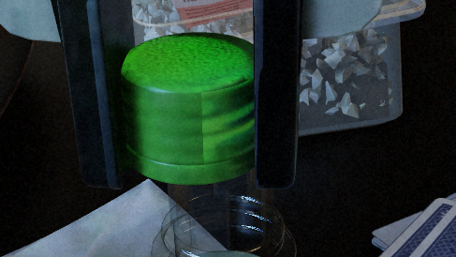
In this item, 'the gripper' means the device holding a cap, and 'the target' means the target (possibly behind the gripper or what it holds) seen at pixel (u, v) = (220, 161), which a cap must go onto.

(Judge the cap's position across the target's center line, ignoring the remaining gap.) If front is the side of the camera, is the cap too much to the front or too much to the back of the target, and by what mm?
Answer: Too much to the front, 5 mm.
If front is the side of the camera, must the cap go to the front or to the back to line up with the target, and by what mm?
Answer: To the back, 5 mm.
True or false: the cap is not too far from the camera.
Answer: True
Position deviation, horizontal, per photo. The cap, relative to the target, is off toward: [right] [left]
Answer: Left
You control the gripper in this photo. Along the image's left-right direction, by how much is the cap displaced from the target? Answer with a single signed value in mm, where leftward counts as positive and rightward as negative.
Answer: +4 mm
